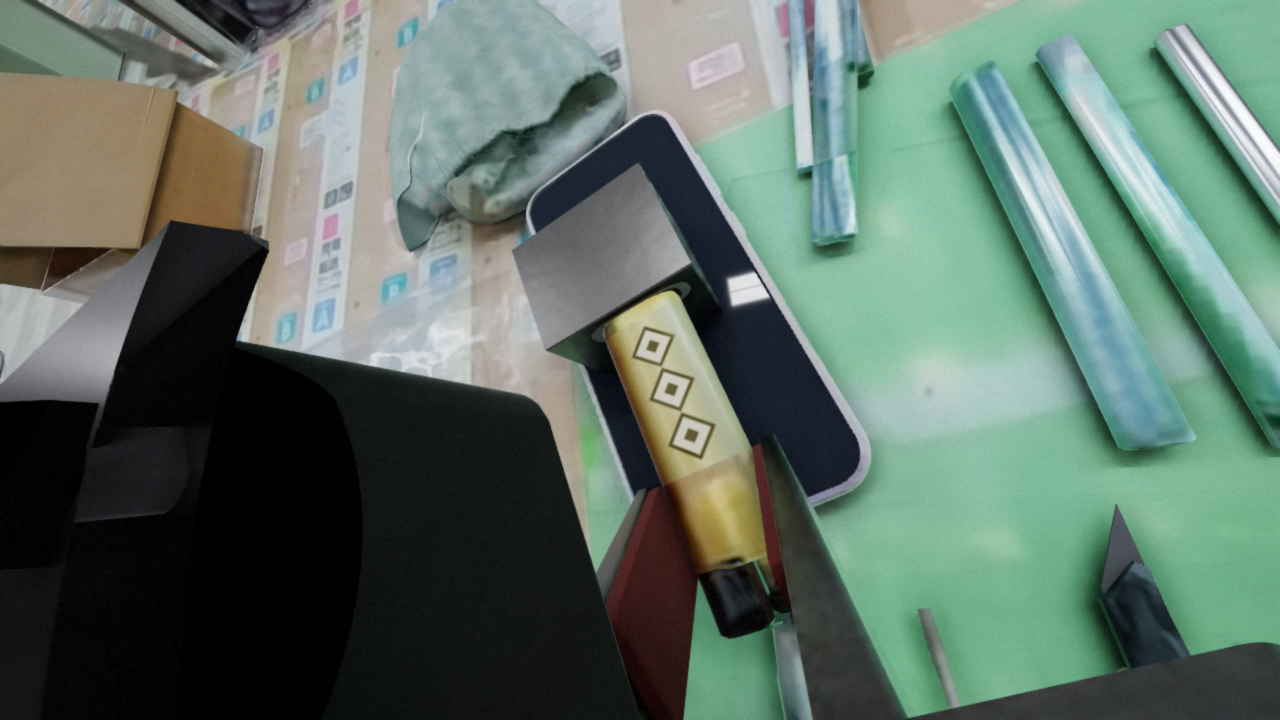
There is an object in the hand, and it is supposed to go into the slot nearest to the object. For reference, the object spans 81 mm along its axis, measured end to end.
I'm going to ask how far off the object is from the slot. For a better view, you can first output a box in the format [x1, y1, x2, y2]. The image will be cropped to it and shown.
[320, 230, 810, 720]
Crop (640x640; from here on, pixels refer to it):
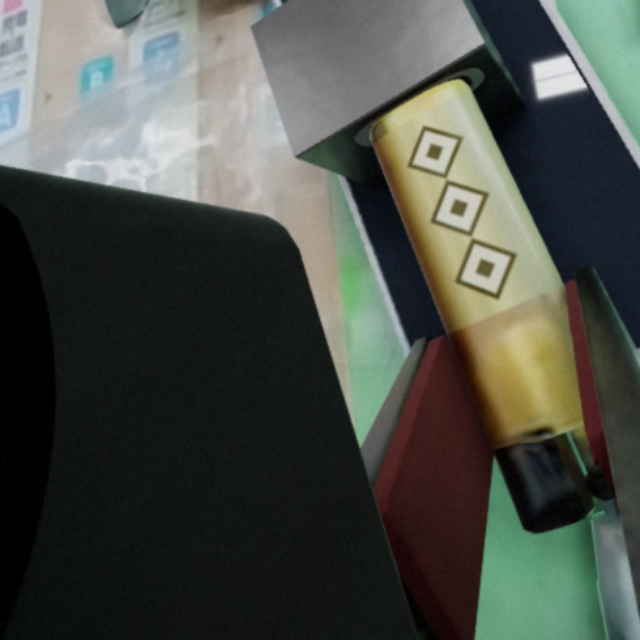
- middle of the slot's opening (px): [418, 109]
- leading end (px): [415, 105]
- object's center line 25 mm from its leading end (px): [461, 210]
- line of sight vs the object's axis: 65°
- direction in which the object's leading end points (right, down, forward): [-0.37, -0.88, 0.32]
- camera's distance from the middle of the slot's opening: 12.5 cm
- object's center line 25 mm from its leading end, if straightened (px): [461, 208]
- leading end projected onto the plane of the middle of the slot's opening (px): [412, 99]
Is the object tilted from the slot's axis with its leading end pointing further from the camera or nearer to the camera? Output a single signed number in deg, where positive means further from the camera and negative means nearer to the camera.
-2
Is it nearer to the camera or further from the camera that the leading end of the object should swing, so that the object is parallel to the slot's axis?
further
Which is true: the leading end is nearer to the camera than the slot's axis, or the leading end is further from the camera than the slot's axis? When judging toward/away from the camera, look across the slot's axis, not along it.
nearer
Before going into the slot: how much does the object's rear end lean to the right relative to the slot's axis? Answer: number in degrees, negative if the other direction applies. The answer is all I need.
0
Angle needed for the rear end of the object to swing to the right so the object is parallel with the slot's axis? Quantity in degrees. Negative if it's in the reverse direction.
0
